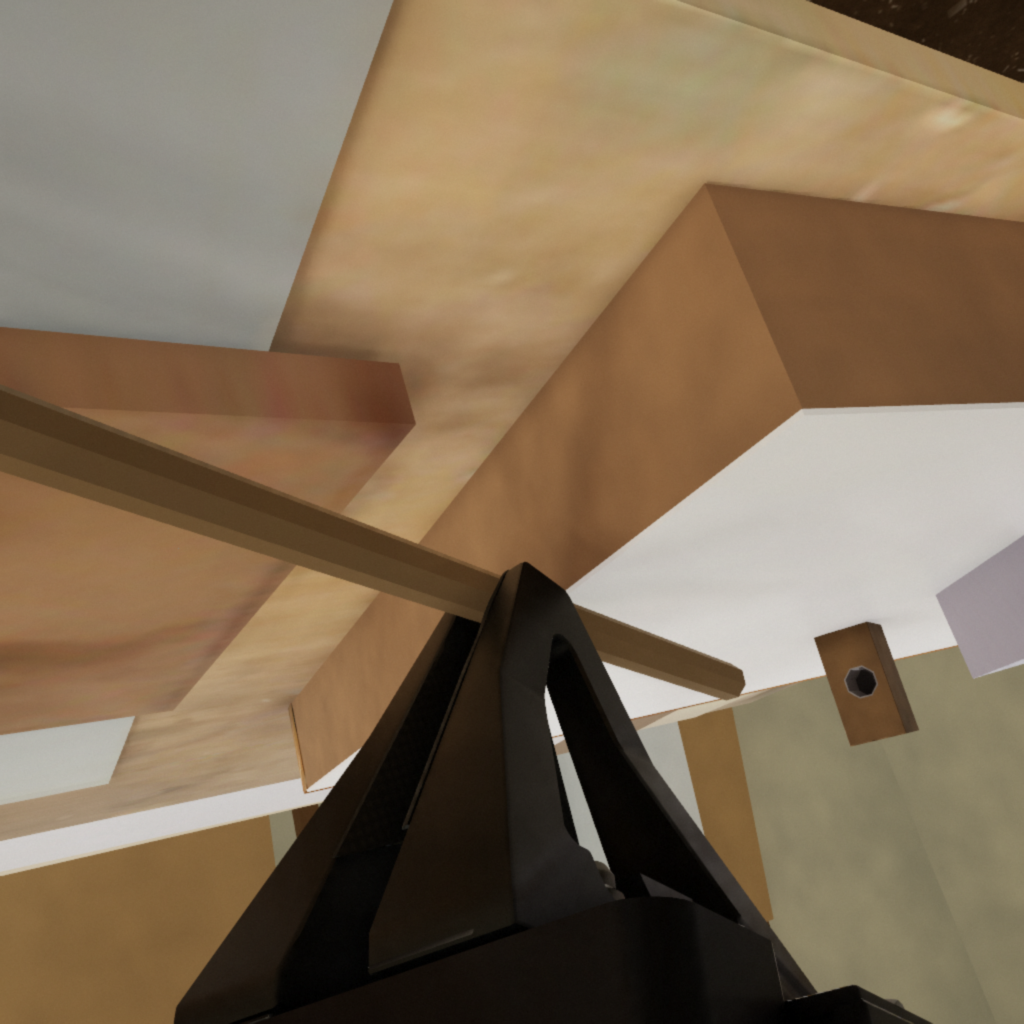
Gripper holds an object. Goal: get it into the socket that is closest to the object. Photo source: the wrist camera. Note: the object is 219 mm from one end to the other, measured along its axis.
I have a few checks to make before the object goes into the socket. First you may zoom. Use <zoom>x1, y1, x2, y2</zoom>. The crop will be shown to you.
<zoom>680, 570, 950, 840</zoom>
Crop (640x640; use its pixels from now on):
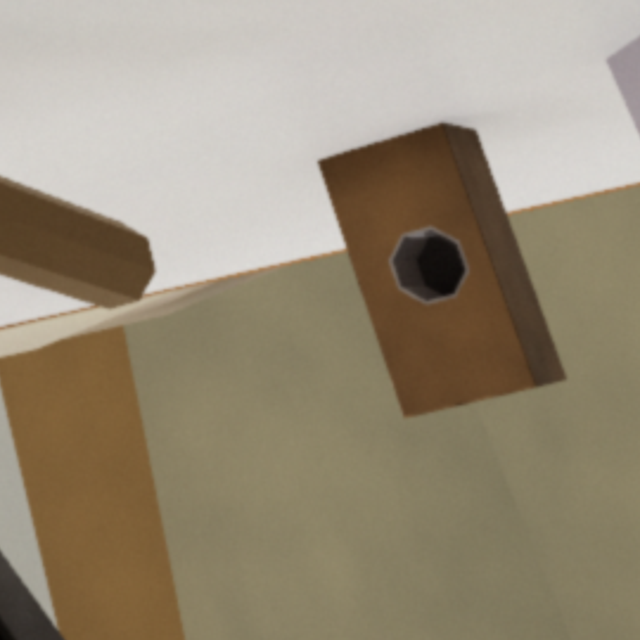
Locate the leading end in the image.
[115, 265]
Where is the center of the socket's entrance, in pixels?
[428, 265]
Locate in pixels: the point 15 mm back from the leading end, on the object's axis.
[46, 241]
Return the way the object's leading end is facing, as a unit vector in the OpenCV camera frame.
[0.63, 0.30, 0.72]
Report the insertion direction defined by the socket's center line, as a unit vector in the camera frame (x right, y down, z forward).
[0.55, 0.15, 0.82]
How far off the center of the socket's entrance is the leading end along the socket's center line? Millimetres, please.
Unclear when looking along the axis: probably 121 to 157 mm. A side view would help.
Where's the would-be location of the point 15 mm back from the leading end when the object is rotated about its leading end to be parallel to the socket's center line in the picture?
[61, 266]
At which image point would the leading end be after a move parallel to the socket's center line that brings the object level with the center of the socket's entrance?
[406, 262]
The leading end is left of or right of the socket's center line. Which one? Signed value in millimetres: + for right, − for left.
-3
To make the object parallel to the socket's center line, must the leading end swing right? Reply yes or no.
no
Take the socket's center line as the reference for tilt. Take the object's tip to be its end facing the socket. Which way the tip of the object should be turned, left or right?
It should be turned to the left.
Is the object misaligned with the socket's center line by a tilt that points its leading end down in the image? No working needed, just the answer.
yes
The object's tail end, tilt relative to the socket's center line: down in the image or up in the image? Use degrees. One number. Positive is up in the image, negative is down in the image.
9
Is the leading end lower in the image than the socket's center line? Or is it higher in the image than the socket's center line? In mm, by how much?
0 mm
